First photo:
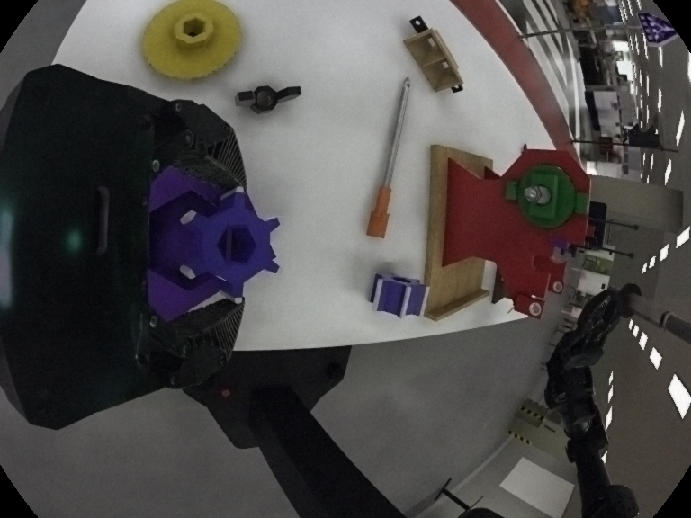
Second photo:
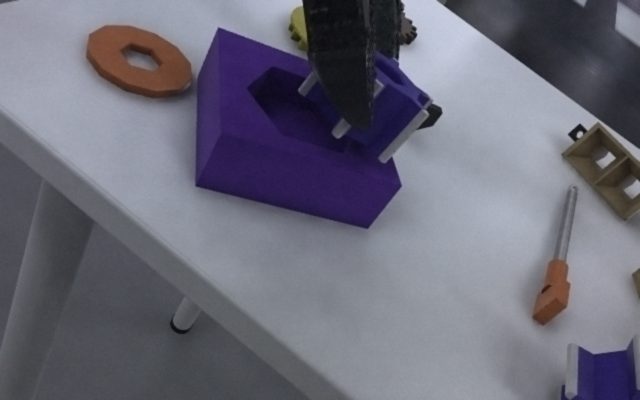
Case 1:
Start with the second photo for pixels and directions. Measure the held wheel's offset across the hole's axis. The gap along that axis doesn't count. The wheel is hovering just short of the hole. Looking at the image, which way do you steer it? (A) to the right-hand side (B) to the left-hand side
B
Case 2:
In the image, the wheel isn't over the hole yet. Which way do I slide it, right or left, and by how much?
Left, 24.0 mm
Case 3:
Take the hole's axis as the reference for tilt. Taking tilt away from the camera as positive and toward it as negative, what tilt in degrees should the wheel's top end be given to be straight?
-10°
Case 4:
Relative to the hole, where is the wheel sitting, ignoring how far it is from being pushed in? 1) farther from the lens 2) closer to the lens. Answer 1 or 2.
2
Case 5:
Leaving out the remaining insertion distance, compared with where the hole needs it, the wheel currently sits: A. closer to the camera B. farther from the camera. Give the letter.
A
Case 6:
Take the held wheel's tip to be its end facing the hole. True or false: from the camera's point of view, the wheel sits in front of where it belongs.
True
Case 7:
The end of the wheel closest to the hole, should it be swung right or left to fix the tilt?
It should be swung right.
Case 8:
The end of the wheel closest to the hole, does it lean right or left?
It leans left.
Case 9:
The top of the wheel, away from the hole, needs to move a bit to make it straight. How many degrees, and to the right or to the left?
7° to the left
